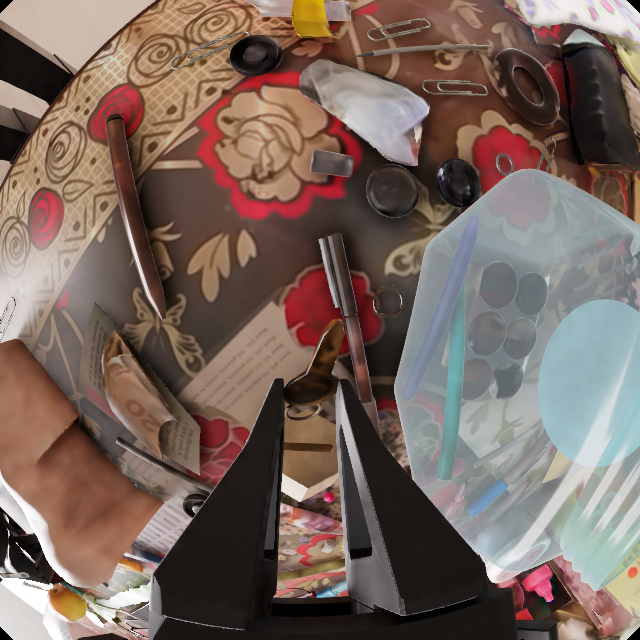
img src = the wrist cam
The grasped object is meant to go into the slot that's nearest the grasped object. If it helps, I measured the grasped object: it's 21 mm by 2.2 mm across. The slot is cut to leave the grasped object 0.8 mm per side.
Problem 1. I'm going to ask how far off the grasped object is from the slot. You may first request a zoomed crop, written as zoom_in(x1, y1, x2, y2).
zoom_in(200, 270, 430, 500)
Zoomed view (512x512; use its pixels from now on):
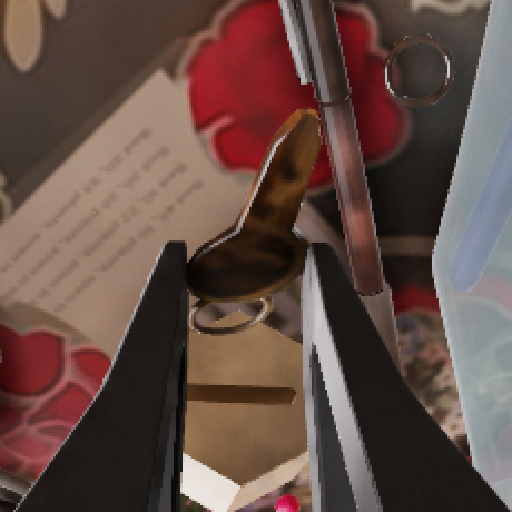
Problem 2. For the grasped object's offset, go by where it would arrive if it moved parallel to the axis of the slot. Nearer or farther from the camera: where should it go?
nearer
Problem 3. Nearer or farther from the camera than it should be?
farther
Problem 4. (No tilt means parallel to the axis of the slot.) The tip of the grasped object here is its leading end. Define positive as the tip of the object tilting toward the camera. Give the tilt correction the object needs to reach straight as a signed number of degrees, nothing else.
-7.3
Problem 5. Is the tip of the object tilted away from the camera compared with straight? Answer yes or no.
no
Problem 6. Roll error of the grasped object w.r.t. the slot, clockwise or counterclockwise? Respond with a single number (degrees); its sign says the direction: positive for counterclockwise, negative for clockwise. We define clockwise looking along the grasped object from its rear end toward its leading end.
12.4
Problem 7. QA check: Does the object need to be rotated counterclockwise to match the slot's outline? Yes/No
No
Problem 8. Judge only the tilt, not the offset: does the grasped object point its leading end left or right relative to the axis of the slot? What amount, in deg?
4.7° left
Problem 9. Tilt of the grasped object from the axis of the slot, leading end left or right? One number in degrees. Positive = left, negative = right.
4.7
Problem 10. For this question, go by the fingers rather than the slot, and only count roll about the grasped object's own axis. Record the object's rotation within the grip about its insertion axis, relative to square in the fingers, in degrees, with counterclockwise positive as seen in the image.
+12.5°
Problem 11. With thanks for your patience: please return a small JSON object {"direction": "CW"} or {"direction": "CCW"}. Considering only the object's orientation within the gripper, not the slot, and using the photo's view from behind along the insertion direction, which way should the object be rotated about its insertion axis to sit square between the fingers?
{"direction": "CW"}
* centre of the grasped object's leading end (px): [221, 333]
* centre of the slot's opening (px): [239, 394]
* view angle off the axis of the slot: 19.9°
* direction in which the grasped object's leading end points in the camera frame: [-0.24, 0.74, 0.63]
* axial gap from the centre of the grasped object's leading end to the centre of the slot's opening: 0.0111 m
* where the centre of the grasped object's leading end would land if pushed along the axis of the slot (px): [217, 355]
